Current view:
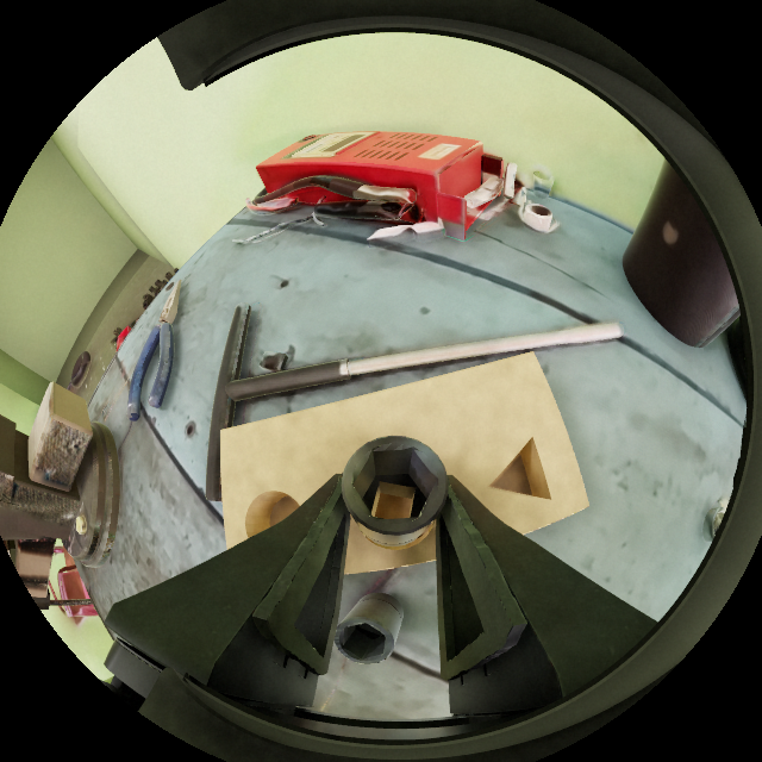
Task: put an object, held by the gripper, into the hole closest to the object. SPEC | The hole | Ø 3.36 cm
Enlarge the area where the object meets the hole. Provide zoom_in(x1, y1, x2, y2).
zoom_in(320, 440, 460, 580)
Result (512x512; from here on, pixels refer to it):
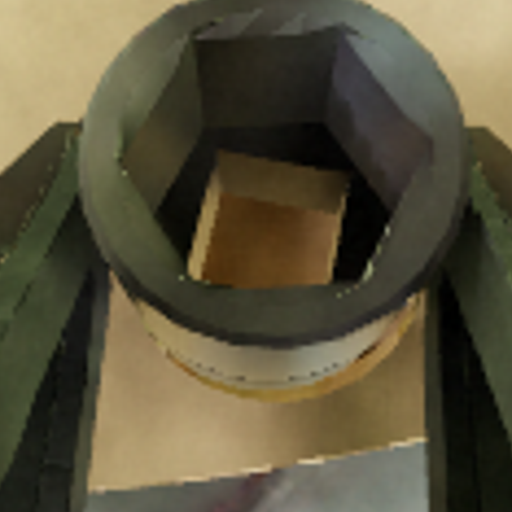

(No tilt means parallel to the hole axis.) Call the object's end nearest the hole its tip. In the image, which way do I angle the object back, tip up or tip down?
Tip up

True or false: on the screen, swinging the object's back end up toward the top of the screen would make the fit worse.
True

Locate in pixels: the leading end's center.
(266, 259)

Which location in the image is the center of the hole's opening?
(274, 255)

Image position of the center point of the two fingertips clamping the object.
(271, 178)

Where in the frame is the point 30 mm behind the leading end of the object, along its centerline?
(273, 182)

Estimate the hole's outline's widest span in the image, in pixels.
303 px

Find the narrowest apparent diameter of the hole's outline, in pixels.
293 px

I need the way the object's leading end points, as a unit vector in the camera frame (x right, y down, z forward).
[0.02, 0.62, 0.79]

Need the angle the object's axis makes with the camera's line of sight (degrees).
12 degrees

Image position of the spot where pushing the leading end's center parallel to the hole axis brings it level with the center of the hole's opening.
(274, 258)
